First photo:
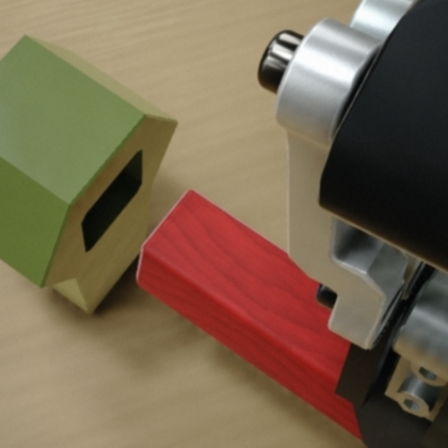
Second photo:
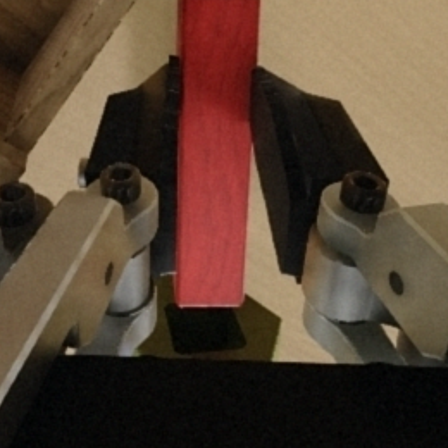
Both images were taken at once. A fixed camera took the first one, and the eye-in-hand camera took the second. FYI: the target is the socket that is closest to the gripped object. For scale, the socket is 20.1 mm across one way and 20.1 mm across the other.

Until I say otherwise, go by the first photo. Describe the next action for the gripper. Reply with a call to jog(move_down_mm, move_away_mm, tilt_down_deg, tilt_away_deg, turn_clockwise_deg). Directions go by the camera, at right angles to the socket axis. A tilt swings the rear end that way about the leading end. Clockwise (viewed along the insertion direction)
jog(0.0, 0.1, 0, -1, -6)
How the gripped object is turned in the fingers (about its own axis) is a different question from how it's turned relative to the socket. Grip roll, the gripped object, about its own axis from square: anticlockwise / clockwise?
Anticlockwise
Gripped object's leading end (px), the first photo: (160, 234)
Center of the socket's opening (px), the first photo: (113, 202)
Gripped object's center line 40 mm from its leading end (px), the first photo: (324, 346)
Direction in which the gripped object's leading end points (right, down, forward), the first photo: [-0.82, -0.55, 0.17]
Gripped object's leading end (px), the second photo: (205, 288)
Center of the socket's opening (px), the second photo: (203, 324)
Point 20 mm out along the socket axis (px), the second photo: (207, 263)
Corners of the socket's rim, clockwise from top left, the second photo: (163, 304), (228, 298), (249, 348), (175, 355)
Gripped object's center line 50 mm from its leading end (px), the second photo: (212, 117)
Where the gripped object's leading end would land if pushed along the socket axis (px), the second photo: (203, 325)
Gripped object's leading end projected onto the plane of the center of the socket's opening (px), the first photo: (113, 202)
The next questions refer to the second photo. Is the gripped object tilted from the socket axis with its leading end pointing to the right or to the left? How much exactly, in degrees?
Right, 0.7 degrees
